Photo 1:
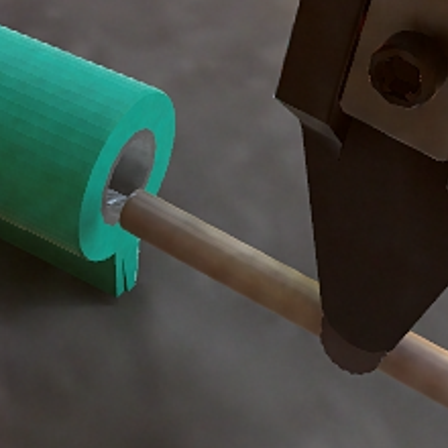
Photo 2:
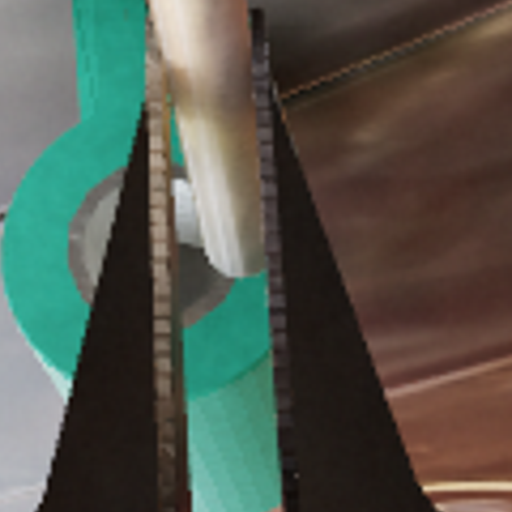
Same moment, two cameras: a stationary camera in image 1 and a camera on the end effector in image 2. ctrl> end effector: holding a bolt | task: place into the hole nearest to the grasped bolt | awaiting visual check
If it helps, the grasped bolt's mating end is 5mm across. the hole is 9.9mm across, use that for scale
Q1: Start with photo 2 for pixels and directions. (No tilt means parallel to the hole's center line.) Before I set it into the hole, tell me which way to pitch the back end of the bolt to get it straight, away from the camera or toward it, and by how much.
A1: Toward the camera by 3°
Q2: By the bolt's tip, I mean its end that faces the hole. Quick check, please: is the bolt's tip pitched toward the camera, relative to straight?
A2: Yes
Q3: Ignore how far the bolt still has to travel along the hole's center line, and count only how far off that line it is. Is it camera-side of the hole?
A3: Yes.
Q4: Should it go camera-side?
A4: No.
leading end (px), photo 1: x=129, y=207
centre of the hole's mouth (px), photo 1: x=129, y=177
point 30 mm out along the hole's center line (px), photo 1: x=372, y=286
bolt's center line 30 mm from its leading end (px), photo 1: x=379, y=342
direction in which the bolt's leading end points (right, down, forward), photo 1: [-0.81, -0.39, 0.45]
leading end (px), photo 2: x=242, y=244
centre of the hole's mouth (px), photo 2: x=154, y=245
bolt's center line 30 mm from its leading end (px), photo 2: x=205, y=44
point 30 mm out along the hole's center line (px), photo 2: x=88, y=83
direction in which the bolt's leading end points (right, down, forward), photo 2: [0.16, 0.47, 0.87]
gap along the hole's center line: 4 mm
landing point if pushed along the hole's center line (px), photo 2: x=247, y=261
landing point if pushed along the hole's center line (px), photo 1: x=100, y=194
